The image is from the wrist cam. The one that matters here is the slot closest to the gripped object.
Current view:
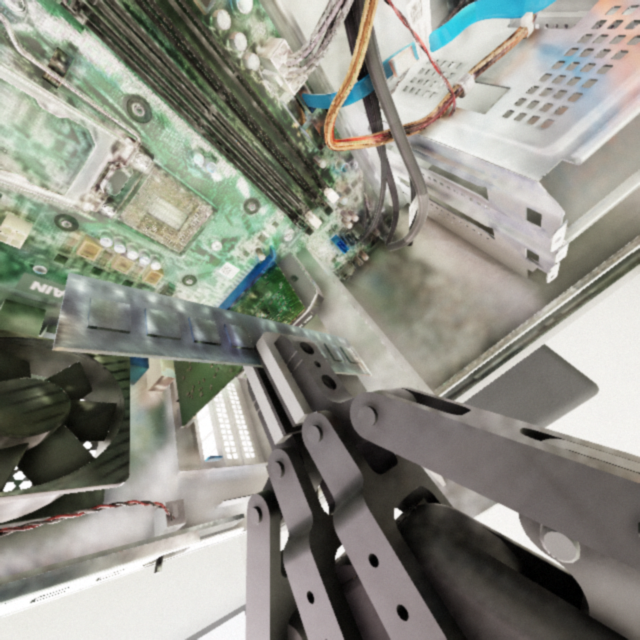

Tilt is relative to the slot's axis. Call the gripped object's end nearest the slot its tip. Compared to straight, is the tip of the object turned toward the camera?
Yes
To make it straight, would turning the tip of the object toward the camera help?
No
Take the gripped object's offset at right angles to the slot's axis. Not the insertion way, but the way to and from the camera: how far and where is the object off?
4.7 mm too close to the camera
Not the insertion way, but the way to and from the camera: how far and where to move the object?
4.7 mm farther from the camera
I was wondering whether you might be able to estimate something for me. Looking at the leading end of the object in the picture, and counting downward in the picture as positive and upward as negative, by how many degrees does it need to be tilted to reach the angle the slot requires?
+10°
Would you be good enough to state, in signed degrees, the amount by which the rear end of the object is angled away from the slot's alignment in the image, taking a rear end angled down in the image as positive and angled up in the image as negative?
+10°
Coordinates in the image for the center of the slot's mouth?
[355, 356]
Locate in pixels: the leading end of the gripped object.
[357, 356]
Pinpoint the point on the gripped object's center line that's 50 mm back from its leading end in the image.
[297, 346]
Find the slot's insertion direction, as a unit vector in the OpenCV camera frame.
[0.56, 0.33, 0.76]
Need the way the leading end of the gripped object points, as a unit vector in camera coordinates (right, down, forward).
[0.68, 0.19, 0.71]
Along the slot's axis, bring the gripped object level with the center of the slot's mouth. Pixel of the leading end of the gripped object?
[361, 358]
